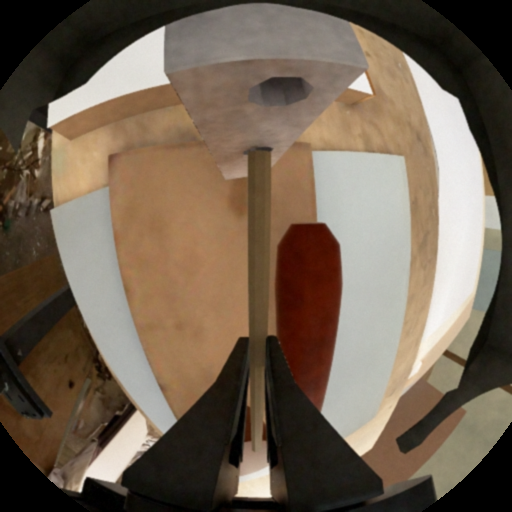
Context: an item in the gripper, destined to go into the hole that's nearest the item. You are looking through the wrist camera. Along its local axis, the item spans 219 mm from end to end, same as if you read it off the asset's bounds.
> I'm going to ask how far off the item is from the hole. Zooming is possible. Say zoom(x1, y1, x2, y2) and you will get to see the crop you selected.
zoom(200, 110, 300, 210)
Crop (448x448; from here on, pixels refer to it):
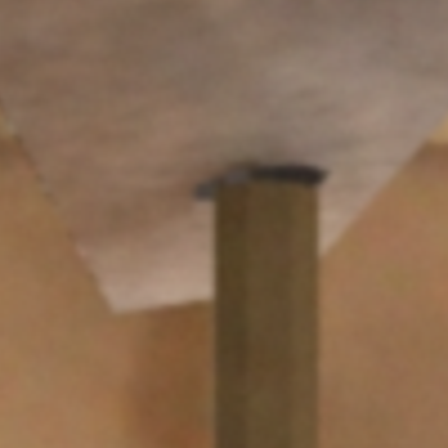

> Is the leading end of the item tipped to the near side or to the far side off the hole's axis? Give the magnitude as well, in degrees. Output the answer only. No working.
near side, 1 degree

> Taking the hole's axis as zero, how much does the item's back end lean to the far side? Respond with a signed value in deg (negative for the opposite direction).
+1

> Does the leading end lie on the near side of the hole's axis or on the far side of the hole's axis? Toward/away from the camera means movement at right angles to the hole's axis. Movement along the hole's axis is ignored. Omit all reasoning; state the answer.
near side

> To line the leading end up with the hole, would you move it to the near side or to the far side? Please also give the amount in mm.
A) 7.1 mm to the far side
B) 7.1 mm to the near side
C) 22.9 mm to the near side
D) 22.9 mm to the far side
A

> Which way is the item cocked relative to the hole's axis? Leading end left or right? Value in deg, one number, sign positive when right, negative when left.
+9

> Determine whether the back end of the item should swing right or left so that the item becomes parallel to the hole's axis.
right

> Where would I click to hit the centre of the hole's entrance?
(260, 184)

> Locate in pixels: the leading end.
(265, 192)

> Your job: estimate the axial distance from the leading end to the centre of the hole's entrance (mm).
2.5 mm

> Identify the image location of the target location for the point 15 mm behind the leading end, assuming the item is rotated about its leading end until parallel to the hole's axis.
(291, 364)

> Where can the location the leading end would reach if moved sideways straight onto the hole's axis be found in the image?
(264, 210)

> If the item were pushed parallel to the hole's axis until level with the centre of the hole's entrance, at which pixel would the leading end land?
(261, 164)

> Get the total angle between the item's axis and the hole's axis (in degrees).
9 degrees
